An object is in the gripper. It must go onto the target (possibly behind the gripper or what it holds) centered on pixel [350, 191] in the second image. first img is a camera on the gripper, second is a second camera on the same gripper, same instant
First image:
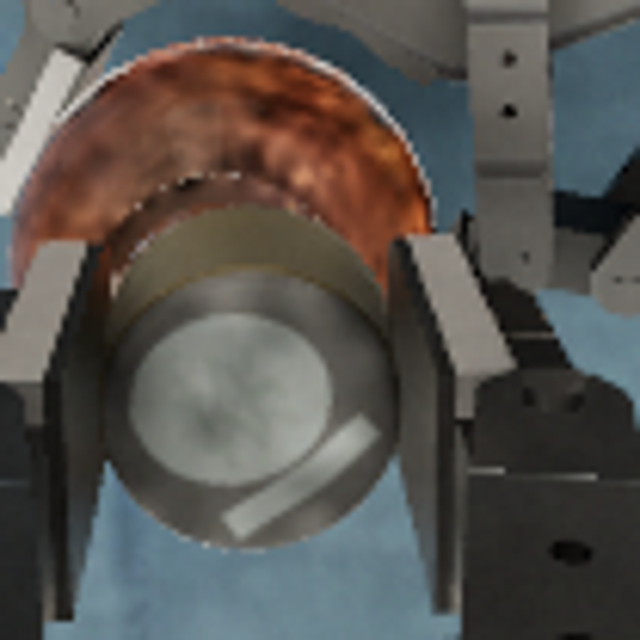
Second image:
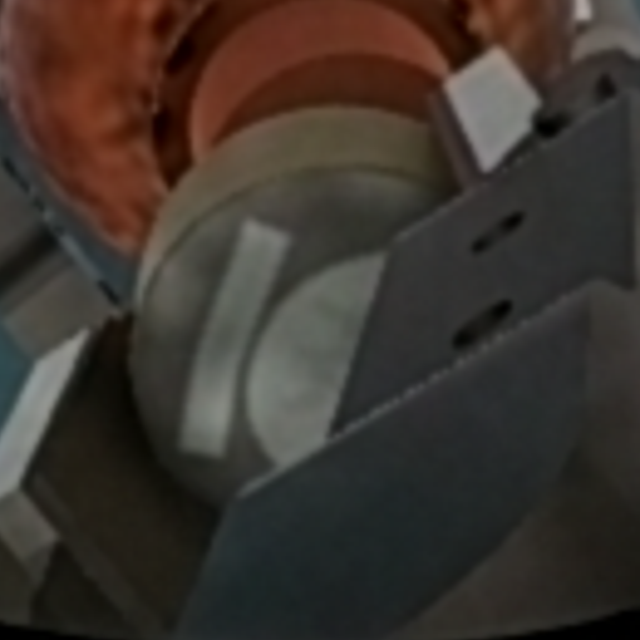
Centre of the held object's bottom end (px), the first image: (248, 343)
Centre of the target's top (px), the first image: (216, 322)
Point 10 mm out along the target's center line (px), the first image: (214, 338)
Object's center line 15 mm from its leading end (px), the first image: (250, 402)
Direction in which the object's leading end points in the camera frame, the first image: [-0.03, -0.20, 0.98]
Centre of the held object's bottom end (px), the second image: (339, 299)
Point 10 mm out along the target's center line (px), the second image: (367, 239)
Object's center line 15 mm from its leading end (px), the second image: (342, 361)
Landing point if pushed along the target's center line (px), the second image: (316, 221)
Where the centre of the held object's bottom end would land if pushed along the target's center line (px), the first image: (248, 317)
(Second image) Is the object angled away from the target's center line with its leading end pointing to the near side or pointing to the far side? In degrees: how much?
Far side, 11°
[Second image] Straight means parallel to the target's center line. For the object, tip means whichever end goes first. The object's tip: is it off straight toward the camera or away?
Away, by 11°.
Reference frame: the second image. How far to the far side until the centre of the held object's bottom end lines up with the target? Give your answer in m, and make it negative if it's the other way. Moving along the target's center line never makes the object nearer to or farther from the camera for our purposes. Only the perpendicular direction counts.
-0.0017
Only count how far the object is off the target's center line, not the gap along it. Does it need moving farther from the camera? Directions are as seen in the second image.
No.
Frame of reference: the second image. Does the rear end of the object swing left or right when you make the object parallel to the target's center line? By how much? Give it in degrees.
Right, 4°
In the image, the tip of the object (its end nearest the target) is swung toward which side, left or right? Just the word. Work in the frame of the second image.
right
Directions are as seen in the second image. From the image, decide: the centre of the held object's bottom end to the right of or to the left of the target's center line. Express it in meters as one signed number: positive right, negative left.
-0.0035
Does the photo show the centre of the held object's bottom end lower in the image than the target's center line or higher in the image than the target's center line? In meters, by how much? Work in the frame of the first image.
Higher, 0.0005 m
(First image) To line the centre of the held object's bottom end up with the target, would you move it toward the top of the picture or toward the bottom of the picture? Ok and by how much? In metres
Down, 0.0005 m
